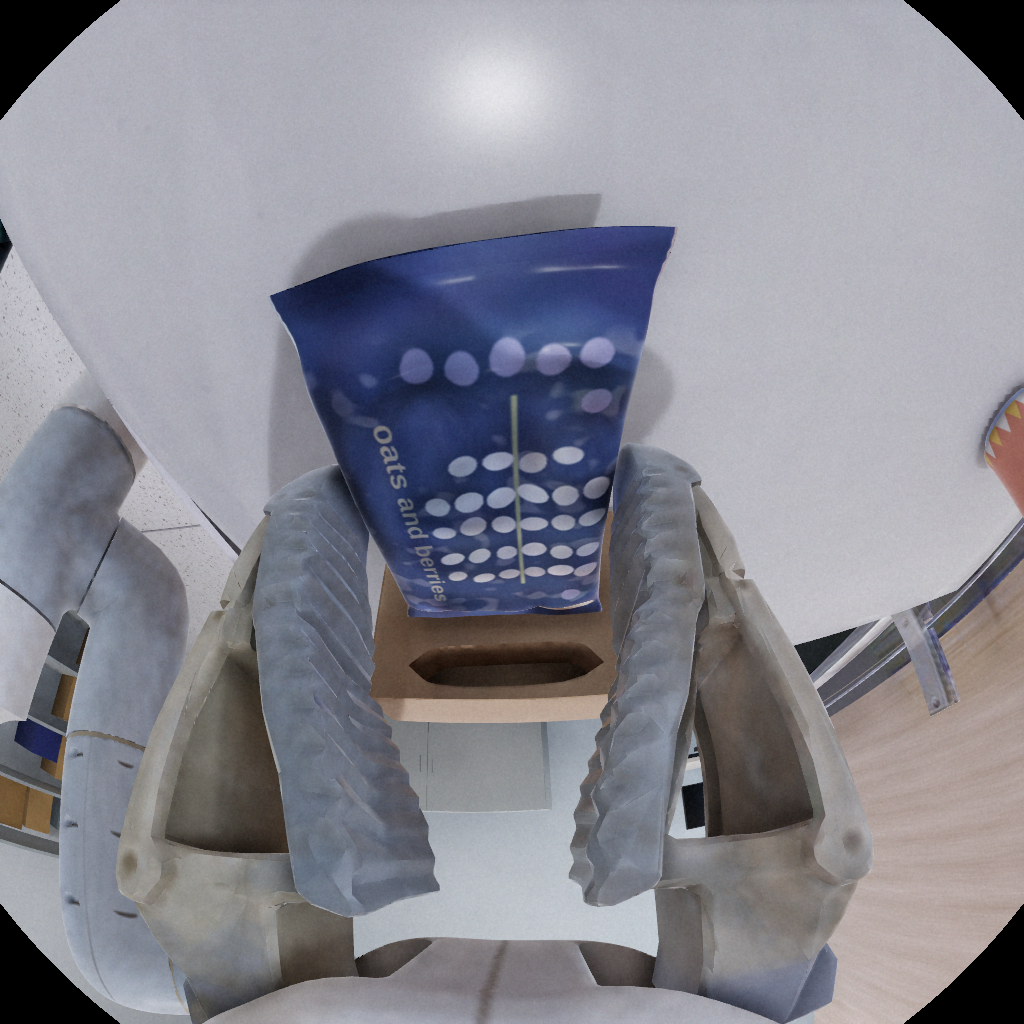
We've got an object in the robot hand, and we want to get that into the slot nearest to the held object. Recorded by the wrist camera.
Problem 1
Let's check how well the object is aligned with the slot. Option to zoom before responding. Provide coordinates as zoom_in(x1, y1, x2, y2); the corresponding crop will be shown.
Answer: zoom_in(240, 160, 870, 790)
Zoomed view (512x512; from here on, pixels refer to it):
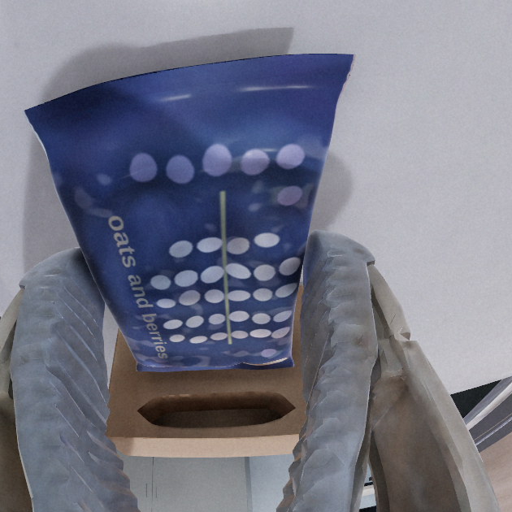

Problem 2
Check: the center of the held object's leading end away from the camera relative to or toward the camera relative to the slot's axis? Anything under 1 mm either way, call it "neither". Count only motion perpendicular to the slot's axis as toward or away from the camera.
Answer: Away

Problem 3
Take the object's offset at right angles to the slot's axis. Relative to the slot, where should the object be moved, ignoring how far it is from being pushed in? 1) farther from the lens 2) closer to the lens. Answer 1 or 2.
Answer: 2

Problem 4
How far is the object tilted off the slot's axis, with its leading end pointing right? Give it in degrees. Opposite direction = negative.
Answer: 1

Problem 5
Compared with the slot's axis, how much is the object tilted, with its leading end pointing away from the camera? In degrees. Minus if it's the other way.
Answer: 0

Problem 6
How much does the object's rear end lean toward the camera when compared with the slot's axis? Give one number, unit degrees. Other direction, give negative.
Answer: 0

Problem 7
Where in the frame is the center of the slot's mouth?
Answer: x=215, y=410

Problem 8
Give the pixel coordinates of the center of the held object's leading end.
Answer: x=214, y=370

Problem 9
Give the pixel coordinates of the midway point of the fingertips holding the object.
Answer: x=199, y=253

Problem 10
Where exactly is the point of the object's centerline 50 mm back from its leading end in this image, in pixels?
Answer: x=203, y=299

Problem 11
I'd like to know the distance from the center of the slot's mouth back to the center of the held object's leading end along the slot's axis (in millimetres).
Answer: 8.3 mm

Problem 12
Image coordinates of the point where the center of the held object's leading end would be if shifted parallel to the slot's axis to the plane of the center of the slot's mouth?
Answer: x=215, y=378

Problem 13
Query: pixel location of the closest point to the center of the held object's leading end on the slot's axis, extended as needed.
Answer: x=214, y=403
